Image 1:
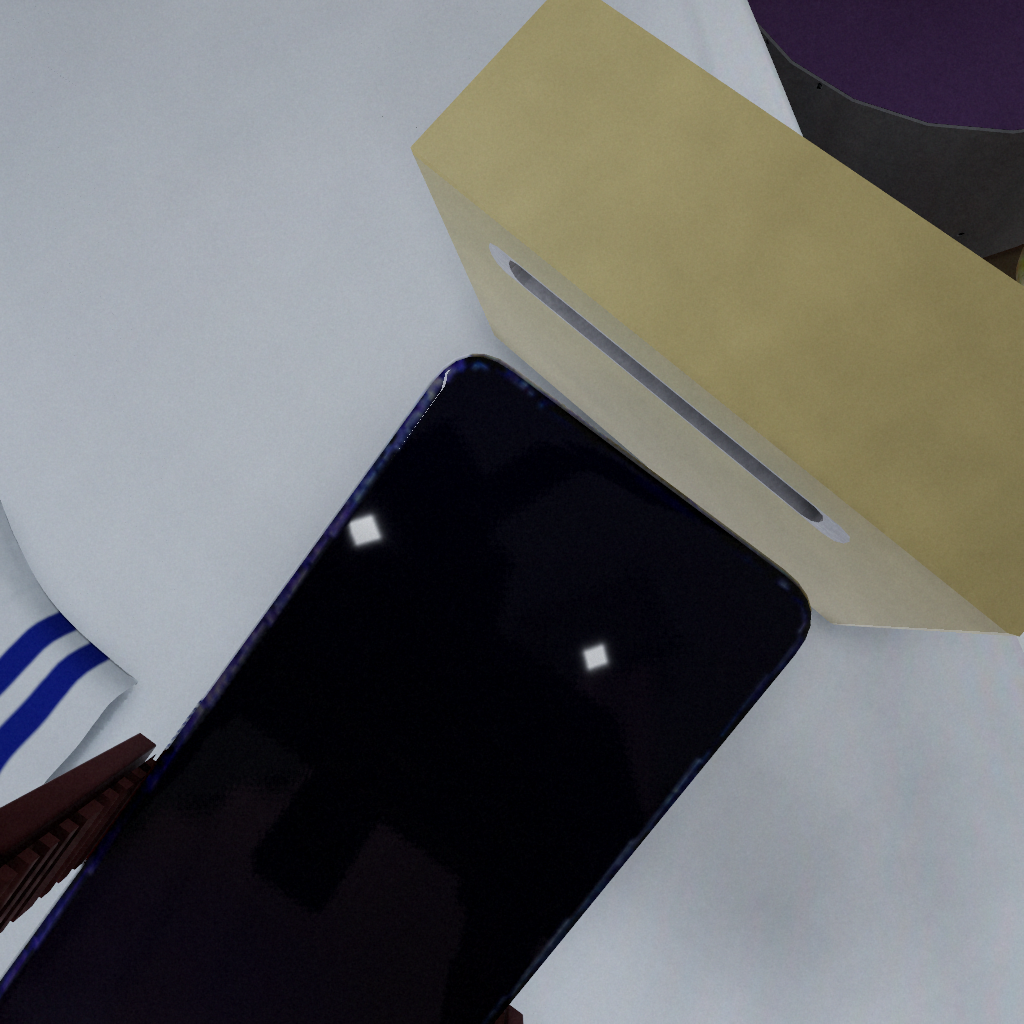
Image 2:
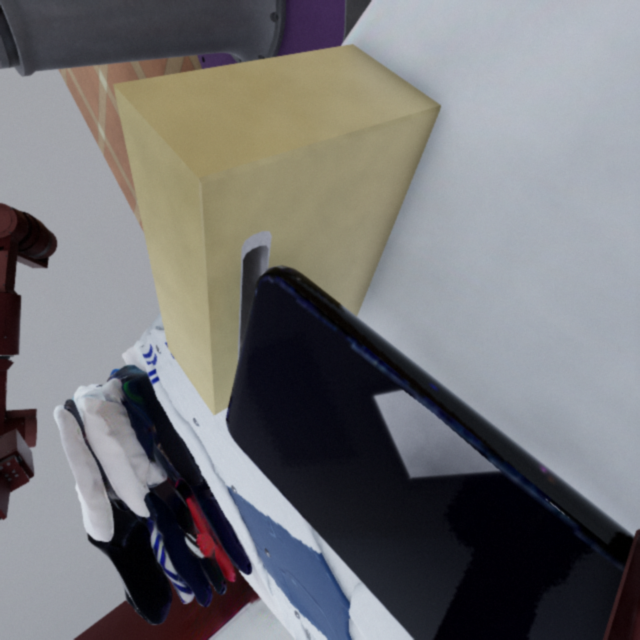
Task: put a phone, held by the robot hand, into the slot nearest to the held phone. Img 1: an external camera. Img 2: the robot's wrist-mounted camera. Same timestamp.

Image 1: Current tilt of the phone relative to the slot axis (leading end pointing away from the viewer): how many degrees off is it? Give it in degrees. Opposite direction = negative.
-5
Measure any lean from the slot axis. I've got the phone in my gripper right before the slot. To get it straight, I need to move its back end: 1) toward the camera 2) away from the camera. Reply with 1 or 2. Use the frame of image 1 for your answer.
1
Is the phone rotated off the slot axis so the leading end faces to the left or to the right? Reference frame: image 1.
Left
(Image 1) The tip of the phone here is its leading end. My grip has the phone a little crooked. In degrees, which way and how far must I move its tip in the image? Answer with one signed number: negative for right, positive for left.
-5°
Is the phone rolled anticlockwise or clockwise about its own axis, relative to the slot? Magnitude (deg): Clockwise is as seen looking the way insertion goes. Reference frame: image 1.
Clockwise, 13 degrees
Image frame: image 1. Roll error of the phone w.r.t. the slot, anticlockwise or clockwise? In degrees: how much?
Clockwise, 13 degrees
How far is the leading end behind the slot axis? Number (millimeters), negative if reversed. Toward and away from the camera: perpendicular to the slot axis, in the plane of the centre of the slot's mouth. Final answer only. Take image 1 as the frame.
-14.1
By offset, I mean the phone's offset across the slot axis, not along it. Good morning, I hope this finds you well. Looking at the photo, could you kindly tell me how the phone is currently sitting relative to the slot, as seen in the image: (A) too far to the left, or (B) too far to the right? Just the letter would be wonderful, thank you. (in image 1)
B
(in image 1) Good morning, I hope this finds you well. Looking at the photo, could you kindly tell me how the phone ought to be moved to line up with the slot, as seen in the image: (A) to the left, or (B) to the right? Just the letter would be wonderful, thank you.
A
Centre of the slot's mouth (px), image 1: [655, 386]
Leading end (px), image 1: [650, 469]
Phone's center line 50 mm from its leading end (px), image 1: [469, 705]
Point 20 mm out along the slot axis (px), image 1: [582, 465]
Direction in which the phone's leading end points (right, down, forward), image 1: [0.60, -0.80, -0.09]
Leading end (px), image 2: [244, 353]
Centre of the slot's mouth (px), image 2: [251, 323]
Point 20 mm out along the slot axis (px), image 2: [284, 364]
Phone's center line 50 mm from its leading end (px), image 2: [367, 471]
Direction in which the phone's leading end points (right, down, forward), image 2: [-0.71, -0.59, 0.38]
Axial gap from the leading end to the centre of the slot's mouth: 14.7 mm
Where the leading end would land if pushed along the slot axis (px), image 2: [219, 320]
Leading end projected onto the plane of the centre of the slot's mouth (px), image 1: [711, 403]
